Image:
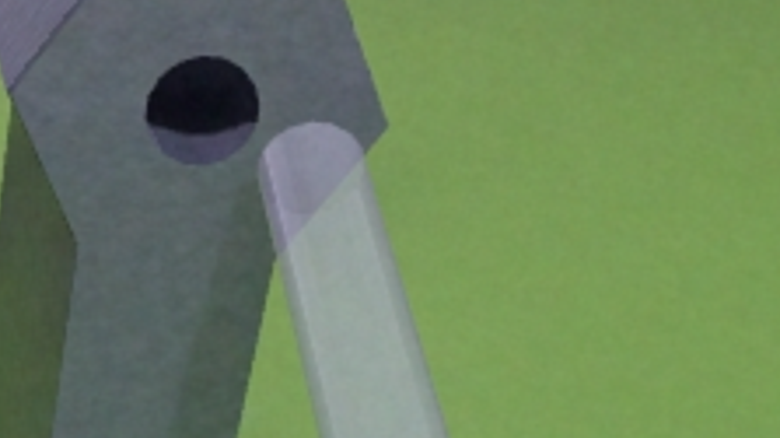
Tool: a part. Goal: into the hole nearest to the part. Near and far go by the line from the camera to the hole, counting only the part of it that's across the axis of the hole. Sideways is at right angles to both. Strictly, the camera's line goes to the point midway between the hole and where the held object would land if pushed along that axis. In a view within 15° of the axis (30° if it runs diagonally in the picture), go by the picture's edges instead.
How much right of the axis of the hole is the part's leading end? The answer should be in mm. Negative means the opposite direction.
4.7

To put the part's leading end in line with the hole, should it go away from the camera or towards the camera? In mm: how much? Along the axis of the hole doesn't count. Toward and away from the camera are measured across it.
towards, 5.7 mm

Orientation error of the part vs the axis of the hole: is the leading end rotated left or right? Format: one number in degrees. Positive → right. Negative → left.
8

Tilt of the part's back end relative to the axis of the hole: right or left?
left

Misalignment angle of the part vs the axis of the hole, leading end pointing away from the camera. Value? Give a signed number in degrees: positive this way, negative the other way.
-7

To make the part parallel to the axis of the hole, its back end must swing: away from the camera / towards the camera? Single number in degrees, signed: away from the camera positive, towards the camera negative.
-7

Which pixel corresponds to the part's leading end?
(310, 168)

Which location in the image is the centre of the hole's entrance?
(202, 111)

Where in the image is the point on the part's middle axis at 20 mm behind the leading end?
(359, 348)

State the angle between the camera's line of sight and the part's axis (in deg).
34 degrees

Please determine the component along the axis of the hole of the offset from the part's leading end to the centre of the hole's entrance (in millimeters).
4.1 mm

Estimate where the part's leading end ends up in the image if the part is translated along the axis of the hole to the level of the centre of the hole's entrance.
(297, 145)
